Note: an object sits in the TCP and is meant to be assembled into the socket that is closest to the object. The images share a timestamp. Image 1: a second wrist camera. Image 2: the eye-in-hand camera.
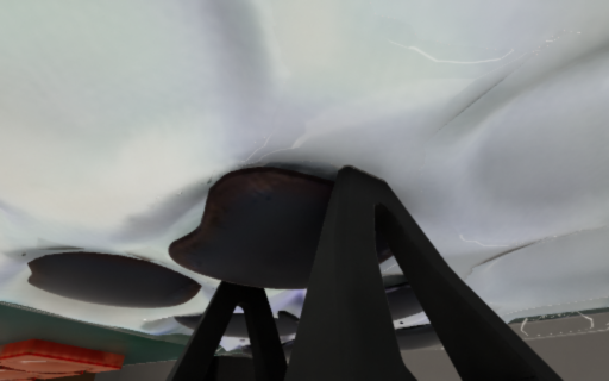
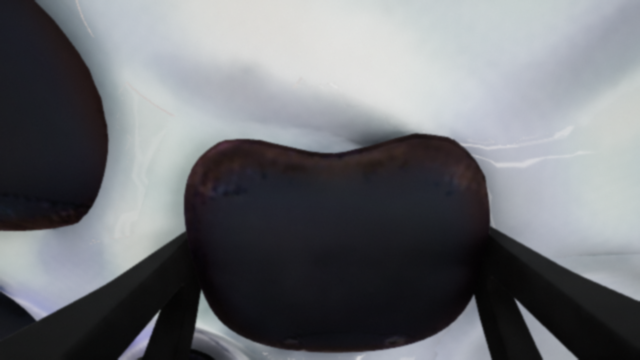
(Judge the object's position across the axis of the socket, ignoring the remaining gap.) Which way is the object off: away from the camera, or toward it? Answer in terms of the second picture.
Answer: toward
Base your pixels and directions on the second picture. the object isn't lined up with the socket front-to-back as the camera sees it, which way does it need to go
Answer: back, away from the camera
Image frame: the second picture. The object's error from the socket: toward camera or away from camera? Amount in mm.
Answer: Toward camera, 8 mm.
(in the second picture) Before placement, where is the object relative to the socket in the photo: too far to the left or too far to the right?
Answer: It's too far to the right.
